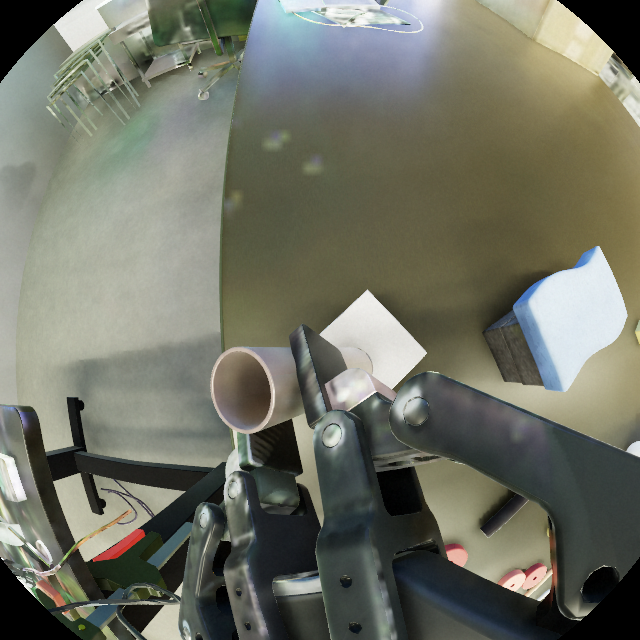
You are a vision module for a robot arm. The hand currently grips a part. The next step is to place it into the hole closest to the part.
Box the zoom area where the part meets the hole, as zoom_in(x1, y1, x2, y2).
zoom_in(250, 250, 490, 490)
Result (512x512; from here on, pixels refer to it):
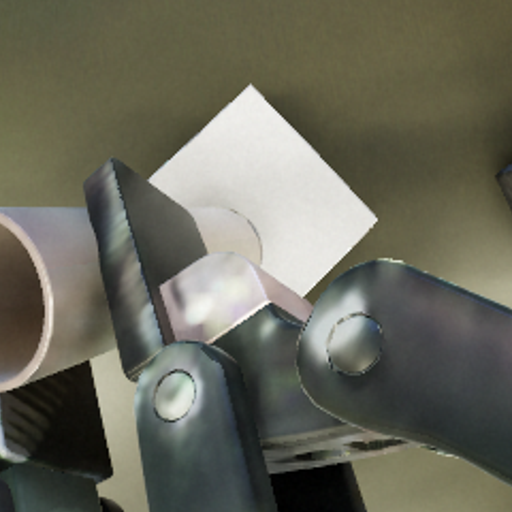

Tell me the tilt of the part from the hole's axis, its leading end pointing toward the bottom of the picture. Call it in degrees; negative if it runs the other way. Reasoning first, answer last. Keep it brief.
Leading end at [215, 254]
50 mm back along its center line: [122, 274]
If it were straight, that would be at [235, 260]
The difference has a component of 14.7 px toward the bottom of the picture
At about 5.53 px/mm, that's 14.7 / 5.53 = 2.7 mm
Its back end leans asin(2.7 / 50) = 3° that way, so its leading end points toward the top of the picture
Answer: -3

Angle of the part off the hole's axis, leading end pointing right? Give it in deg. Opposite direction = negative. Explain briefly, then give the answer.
Leading end at [215, 254]
50 mm back along its center line: [122, 274]
If it were straight, that would be at [235, 260]
The difference has a component of 112.9 px left
At about 5.57 px/mm, that's 112.9 / 5.57 = 20.3 mm
Its back end leans asin(20.3 / 50) = 24° that way, so its leading end points right
Answer: 24
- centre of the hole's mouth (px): [215, 253]
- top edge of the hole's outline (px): [214, 205]
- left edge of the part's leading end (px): [173, 253]
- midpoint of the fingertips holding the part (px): [79, 246]
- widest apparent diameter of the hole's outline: 96 px
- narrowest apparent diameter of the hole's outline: 94 px
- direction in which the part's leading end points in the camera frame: [0.44, 0.09, 0.89]
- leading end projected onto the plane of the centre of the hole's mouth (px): [214, 254]
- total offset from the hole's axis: 0.3 mm
